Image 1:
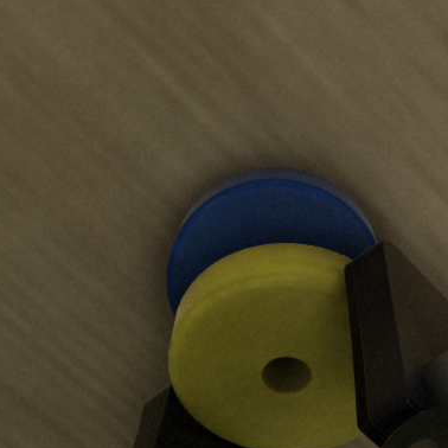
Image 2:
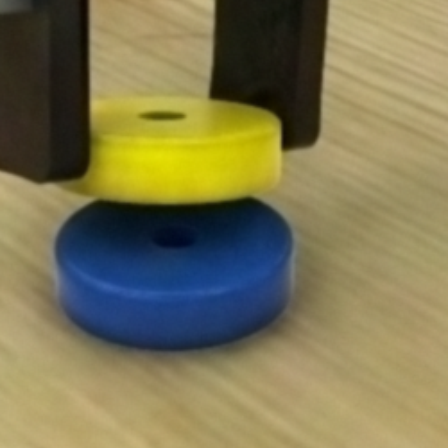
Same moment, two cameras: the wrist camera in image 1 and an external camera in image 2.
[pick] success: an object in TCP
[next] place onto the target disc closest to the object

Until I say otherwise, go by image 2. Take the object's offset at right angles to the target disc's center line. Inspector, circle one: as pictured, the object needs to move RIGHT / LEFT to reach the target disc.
Right
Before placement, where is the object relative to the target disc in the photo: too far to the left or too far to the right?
It's too far to the left.
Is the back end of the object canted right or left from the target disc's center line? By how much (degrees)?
Right, 2°
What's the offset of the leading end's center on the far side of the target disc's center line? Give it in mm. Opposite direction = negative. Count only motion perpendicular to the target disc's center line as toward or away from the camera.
+5.7
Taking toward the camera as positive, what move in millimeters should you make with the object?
5.7 mm
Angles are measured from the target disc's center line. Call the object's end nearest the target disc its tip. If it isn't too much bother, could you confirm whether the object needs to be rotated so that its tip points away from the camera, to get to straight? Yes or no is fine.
Yes
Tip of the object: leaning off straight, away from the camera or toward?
Toward
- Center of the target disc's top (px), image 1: (273, 287)
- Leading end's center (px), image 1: (286, 333)
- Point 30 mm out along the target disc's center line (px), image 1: (267, 369)
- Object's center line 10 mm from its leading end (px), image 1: (285, 374)
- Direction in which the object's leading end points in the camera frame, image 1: [0.06, -0.58, 0.82]
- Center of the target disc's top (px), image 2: (173, 235)
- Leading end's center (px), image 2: (162, 180)
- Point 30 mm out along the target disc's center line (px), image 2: (168, 58)
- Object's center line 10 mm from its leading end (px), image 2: (162, 117)
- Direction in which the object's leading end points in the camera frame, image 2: [-0.01, 0.98, 0.22]
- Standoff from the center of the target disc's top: 6.7 mm
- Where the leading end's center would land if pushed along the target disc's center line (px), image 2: (163, 218)
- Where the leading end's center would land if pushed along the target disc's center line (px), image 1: (287, 316)
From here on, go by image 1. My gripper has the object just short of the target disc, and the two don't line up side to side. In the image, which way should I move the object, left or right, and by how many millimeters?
Left, 2.5 mm
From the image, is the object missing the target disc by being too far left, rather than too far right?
No
